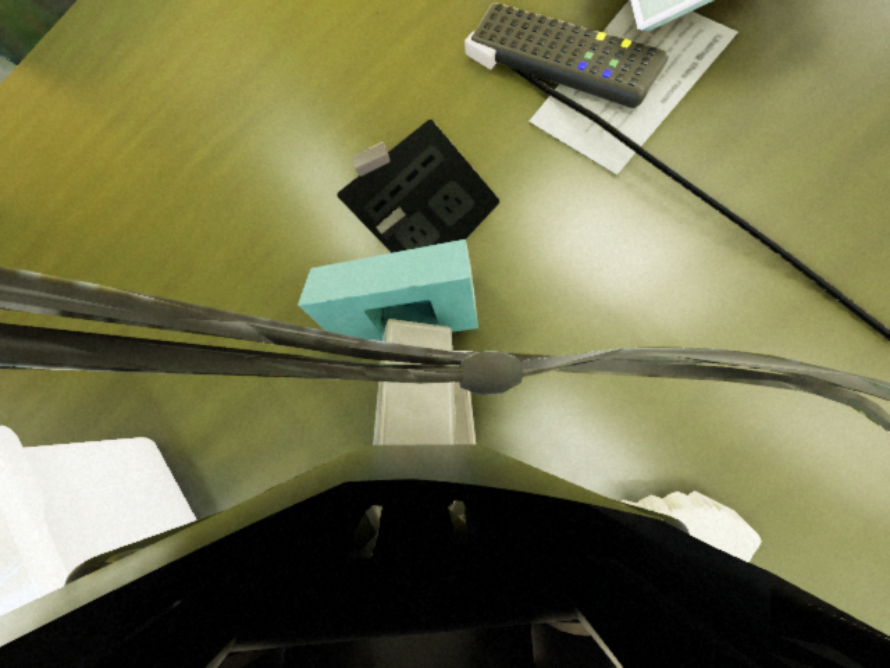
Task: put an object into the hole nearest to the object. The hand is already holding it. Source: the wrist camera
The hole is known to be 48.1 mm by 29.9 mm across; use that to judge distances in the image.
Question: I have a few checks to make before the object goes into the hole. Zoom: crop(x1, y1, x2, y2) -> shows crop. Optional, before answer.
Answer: crop(300, 240, 550, 490)
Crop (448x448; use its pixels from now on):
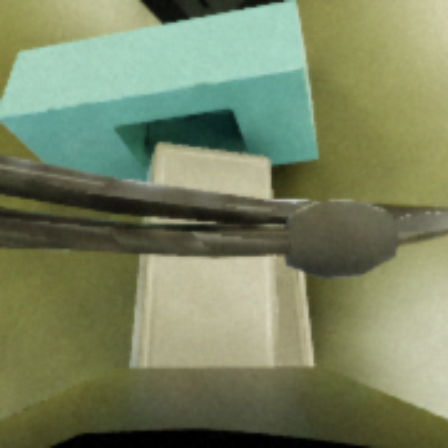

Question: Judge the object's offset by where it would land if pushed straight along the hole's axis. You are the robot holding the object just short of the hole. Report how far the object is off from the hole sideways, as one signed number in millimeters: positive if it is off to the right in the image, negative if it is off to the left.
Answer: +10.2 mm

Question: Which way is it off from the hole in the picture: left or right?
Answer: Right

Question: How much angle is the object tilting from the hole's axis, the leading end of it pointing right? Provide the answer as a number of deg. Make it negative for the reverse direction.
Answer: -1

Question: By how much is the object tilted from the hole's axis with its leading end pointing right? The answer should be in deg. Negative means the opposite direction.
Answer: -1

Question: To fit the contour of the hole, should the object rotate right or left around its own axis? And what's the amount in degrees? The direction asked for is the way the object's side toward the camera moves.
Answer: Left, 30°

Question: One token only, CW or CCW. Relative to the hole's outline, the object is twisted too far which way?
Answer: CW

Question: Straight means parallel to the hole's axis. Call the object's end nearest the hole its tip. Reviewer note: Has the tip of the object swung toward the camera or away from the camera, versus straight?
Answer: The tip has swung 6° toward the camera.

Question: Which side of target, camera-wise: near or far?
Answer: Far.

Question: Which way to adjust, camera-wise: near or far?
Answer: Near.

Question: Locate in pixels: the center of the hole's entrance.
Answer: [183, 140]

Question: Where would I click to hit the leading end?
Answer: [207, 164]

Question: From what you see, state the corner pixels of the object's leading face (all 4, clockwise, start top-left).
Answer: [156, 140], [270, 155], [249, 184], [147, 172]

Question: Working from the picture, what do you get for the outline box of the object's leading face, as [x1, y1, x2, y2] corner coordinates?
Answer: [147, 140, 270, 184]

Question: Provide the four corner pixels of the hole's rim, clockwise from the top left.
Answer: [111, 126], [232, 108], [249, 152], [142, 167]

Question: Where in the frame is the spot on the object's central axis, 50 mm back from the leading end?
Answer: [204, 285]

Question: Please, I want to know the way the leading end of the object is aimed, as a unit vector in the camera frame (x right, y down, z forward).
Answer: [-0.03, -0.89, 0.45]

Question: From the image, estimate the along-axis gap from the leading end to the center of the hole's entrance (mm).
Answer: 6.9 mm

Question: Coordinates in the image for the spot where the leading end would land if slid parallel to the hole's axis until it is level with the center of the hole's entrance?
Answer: [208, 150]

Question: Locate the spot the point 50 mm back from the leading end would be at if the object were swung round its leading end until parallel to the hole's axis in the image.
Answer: [203, 281]
